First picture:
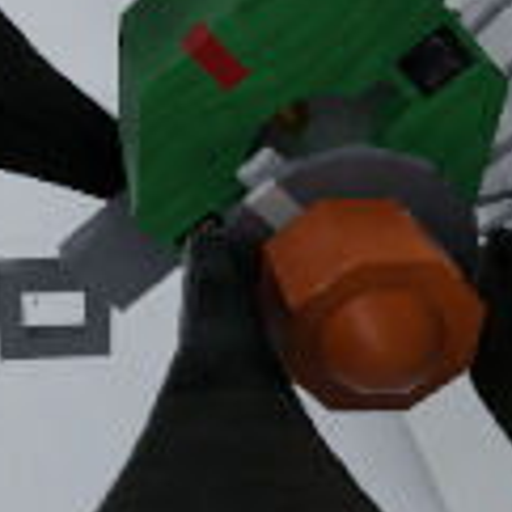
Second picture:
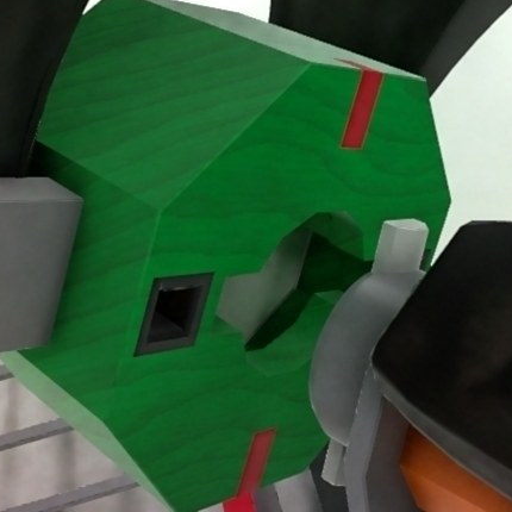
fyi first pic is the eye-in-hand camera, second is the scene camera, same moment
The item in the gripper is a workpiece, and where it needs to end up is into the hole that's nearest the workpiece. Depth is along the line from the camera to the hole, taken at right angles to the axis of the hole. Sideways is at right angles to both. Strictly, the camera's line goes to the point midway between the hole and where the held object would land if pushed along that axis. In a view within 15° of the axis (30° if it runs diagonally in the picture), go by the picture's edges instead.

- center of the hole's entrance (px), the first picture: (315, 156)
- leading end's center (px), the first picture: (316, 218)
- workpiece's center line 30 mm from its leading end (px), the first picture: (377, 331)
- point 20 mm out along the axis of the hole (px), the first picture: (354, 217)
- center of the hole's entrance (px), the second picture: (306, 294)
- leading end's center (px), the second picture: (359, 345)
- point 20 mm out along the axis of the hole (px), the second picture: (419, 358)
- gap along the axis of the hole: 14.0 mm
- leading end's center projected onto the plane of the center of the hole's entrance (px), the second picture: (281, 299)
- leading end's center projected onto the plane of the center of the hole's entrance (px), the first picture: (293, 175)

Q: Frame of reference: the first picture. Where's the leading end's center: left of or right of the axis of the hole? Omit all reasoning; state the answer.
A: left

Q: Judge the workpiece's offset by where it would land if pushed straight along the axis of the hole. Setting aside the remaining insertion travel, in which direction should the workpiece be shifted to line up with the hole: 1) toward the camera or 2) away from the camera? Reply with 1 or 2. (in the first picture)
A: 1

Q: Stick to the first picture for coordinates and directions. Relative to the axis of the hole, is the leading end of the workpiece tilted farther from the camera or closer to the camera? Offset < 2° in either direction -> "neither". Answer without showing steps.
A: farther
